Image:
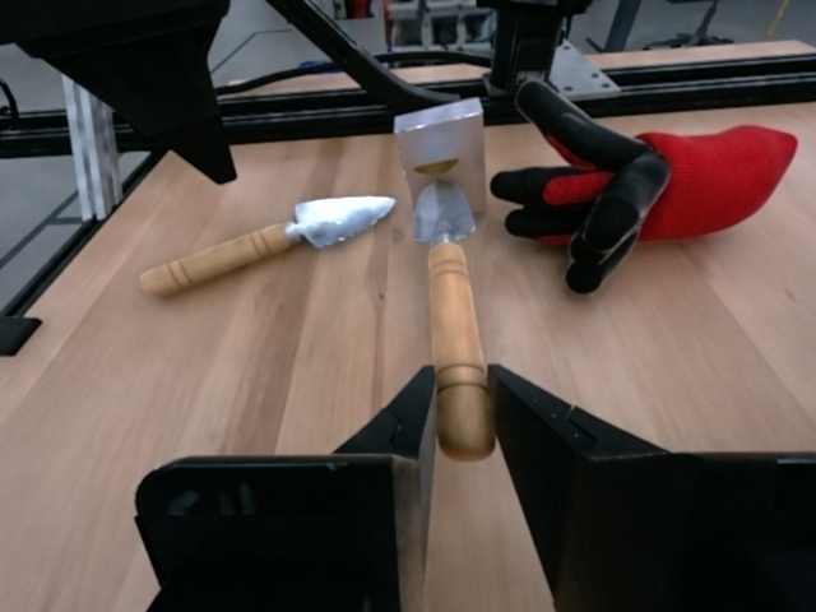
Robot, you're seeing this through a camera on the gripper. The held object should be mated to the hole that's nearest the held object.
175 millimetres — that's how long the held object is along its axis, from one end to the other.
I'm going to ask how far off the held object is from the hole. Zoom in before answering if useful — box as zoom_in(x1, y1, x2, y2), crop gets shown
zoom_in(370, 130, 510, 270)
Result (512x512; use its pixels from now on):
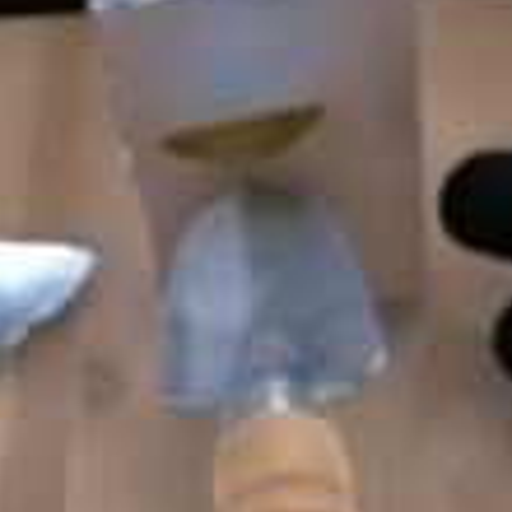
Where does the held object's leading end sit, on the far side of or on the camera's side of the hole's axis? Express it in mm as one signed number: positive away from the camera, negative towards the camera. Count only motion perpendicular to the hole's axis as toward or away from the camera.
6.4
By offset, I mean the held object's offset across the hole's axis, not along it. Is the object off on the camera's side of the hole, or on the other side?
the other side
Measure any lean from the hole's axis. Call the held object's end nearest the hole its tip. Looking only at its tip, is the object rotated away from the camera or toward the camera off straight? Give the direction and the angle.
Away from the camera, 5.5°
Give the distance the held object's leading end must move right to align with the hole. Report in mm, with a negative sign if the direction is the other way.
-0.2
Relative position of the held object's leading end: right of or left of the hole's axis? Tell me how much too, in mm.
Right, 0.2 mm
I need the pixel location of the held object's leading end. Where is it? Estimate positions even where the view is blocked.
(248, 179)
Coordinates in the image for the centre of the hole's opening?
(244, 141)
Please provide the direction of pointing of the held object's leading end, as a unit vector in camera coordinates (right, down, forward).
[0.01, -0.72, 0.69]
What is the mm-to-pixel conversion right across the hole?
5.8
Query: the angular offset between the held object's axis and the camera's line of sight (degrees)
25.7 deg
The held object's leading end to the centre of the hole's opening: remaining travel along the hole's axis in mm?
1.4 mm
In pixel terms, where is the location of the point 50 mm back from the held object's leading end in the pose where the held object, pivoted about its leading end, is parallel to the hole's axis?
(265, 360)
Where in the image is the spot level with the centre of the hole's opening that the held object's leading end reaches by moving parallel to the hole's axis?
(248, 175)
